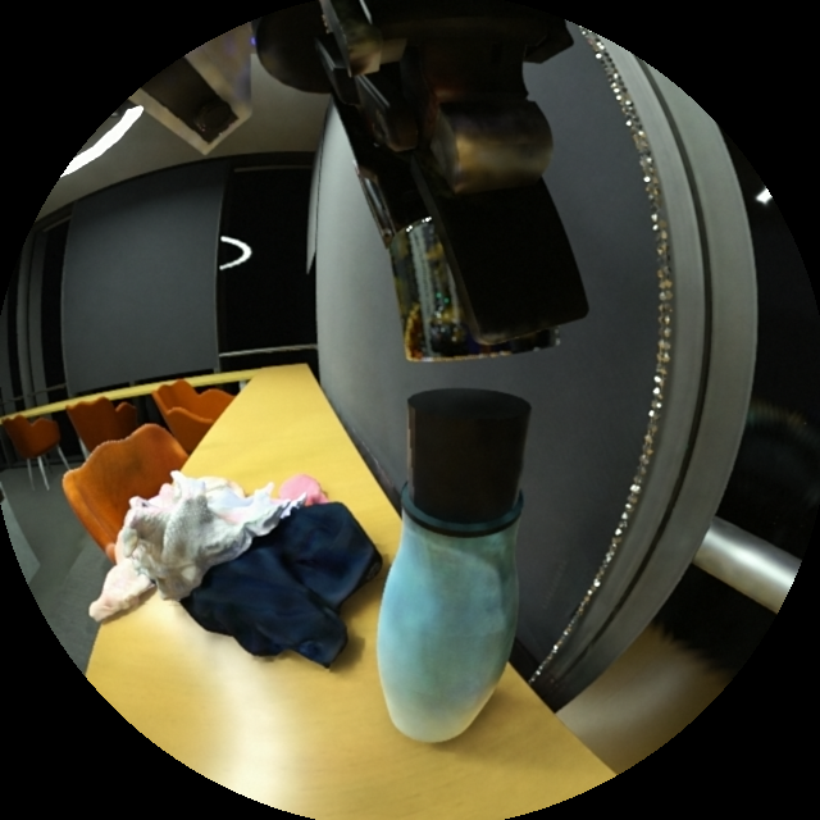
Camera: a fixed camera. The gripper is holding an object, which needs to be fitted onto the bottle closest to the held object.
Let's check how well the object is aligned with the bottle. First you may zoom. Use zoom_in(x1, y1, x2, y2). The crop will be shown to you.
zoom_in(390, 250, 630, 490)
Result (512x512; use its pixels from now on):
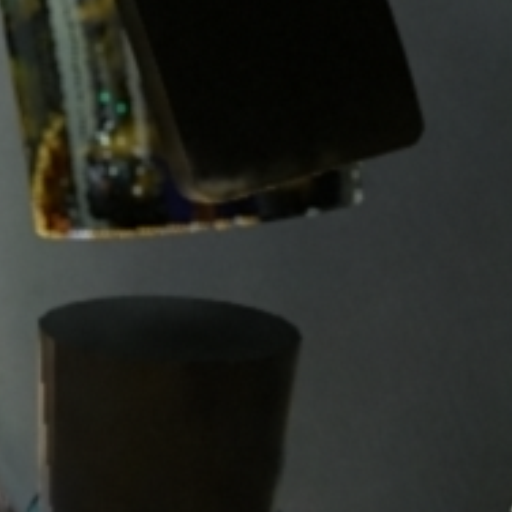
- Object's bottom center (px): (200, 211)
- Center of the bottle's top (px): (169, 320)
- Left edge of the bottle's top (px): (39, 314)
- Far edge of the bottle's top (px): (173, 295)
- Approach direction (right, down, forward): [0.01, 0.96, 0.27]
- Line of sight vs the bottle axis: 77°
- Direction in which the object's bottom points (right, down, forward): [0.16, 0.95, 0.28]
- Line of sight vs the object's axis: 84°
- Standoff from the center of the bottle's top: 14.1 mm
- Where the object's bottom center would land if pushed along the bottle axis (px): (195, 327)
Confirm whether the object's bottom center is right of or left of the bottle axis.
Right
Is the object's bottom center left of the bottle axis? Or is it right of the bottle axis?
Right
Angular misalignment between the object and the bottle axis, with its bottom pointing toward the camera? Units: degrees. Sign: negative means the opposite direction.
-3
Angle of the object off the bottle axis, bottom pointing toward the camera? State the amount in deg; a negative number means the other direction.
-3
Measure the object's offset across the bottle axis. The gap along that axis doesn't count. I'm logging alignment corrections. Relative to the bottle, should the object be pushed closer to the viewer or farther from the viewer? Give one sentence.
It should be pushed farther from the viewer.
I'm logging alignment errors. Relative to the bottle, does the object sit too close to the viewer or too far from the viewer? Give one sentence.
It sits too close to the viewer.
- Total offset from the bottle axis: 4.3 mm
